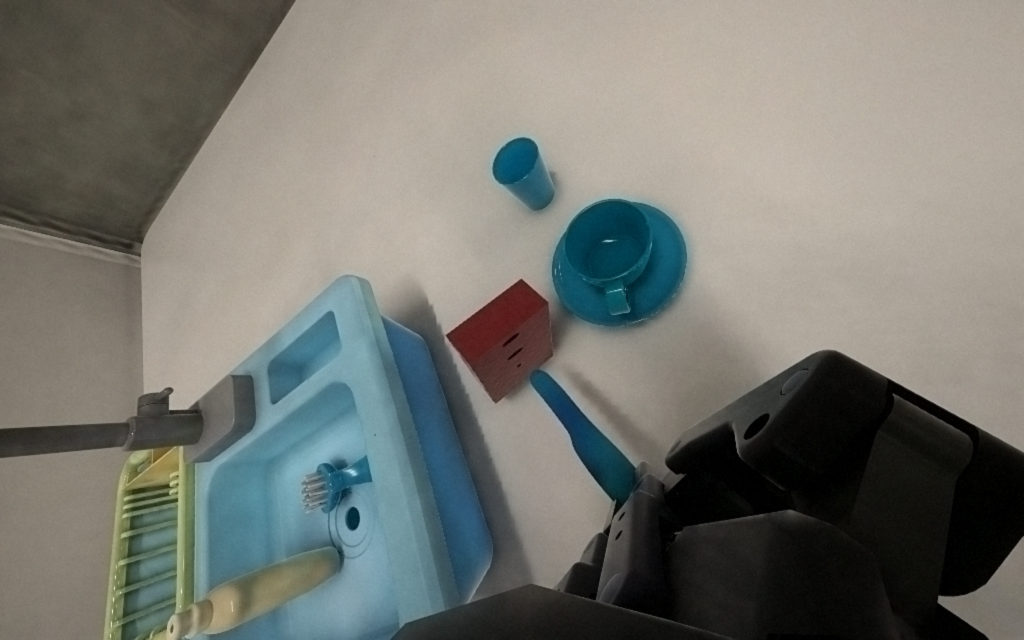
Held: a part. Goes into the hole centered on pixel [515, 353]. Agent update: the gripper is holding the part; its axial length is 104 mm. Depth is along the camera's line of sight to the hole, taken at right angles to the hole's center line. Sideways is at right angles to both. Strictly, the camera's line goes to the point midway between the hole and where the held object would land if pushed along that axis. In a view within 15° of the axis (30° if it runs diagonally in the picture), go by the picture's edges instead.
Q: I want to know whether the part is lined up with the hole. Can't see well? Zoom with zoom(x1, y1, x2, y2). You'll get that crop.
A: zoom(460, 300, 590, 430)
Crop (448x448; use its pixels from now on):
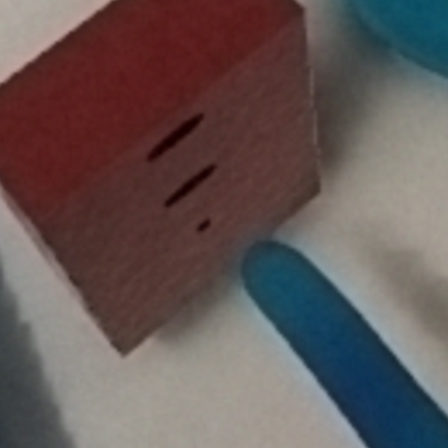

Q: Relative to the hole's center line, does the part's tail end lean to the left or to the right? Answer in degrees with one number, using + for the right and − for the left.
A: -2

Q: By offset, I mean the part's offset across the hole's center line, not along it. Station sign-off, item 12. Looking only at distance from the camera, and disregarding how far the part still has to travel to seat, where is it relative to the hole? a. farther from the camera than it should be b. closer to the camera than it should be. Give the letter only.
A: b

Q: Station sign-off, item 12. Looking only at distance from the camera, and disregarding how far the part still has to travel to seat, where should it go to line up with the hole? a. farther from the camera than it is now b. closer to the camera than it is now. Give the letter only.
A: a

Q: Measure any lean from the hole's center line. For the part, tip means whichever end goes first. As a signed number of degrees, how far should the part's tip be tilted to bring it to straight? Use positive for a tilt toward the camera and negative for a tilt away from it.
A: +21°

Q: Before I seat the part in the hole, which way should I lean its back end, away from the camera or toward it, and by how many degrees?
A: Away from the camera, by 21 degrees.
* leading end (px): [253, 248]
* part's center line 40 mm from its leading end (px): [389, 410]
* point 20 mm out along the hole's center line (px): [259, 259]
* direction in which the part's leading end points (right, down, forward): [-0.45, -0.47, 0.76]
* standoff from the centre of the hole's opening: 21.1 mm
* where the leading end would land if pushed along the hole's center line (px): [178, 168]
